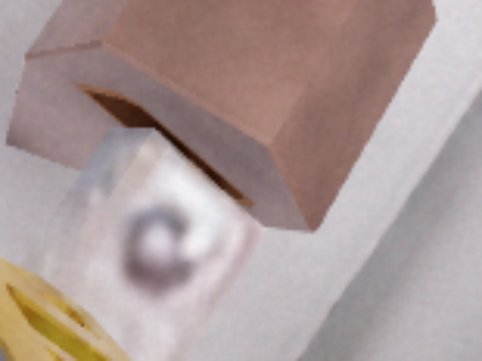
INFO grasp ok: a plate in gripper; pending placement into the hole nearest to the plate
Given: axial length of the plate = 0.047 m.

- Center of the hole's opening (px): (166, 145)
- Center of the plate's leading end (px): (198, 172)
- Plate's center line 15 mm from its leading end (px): (106, 315)
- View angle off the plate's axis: 74.9°
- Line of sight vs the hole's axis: 72.5°
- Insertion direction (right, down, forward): [0.52, -0.82, 0.24]
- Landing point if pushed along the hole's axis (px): (220, 136)

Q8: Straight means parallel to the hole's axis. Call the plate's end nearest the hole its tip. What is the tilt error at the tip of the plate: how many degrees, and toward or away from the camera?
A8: 2.1° toward the camera

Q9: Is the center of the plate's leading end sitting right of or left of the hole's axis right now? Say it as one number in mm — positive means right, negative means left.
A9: +3.9

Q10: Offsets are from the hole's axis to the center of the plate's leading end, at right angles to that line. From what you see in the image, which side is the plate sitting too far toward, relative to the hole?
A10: The right

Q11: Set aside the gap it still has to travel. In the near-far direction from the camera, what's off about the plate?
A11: It's too near the camera.

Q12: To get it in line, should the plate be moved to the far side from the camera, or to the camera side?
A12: To the far side from the camera, 10.7 mm.
